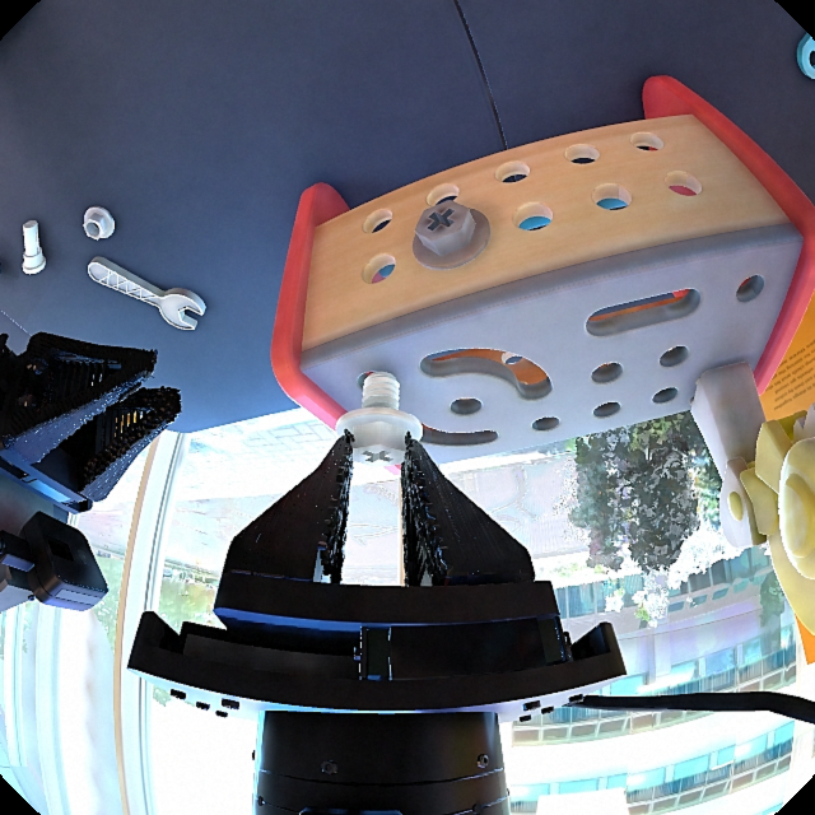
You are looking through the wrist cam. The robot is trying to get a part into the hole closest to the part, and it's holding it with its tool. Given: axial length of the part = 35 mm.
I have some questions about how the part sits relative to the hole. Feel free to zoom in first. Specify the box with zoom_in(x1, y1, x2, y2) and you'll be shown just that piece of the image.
zoom_in(320, 320, 490, 490)
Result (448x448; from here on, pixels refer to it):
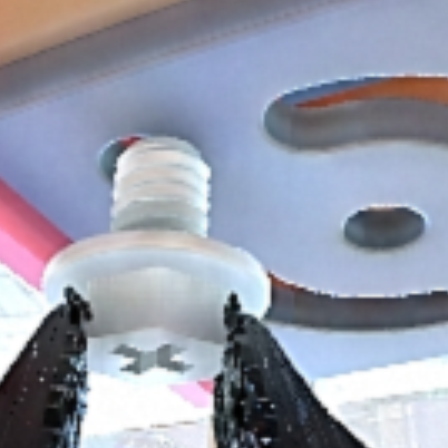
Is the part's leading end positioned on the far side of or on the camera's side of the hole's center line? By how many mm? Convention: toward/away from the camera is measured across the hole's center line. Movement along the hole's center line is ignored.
camera's side, 5.6 mm
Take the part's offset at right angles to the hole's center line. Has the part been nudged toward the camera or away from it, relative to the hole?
Toward it
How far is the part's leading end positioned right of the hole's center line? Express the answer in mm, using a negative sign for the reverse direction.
2.4
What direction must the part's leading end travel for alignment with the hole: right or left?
left
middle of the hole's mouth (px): x=145, y=165
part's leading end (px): x=160, y=159
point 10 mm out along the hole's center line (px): x=142, y=216
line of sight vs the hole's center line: 55°
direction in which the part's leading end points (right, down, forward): [0.01, -0.86, 0.51]
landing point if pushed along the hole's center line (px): x=161, y=147
